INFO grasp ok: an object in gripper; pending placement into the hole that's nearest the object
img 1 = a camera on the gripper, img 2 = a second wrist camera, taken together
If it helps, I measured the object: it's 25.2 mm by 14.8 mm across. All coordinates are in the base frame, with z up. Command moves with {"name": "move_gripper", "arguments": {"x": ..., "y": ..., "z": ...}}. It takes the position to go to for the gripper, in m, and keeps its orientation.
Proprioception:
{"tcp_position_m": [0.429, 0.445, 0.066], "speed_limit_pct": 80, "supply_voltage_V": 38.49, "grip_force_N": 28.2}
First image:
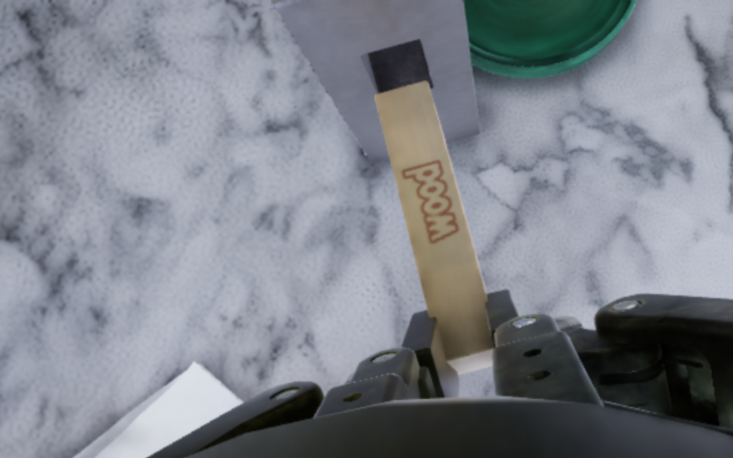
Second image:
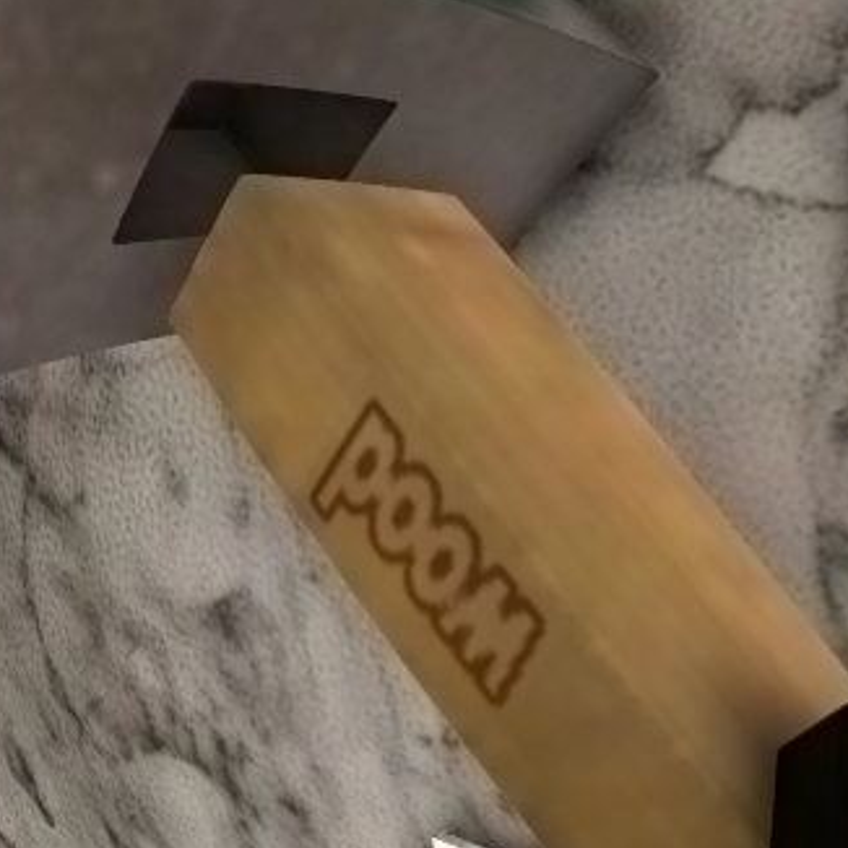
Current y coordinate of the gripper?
0.445 m
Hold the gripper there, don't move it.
{"name": "move_gripper", "arguments": {"x": 0.429, "y": 0.445, "z": 0.066}}
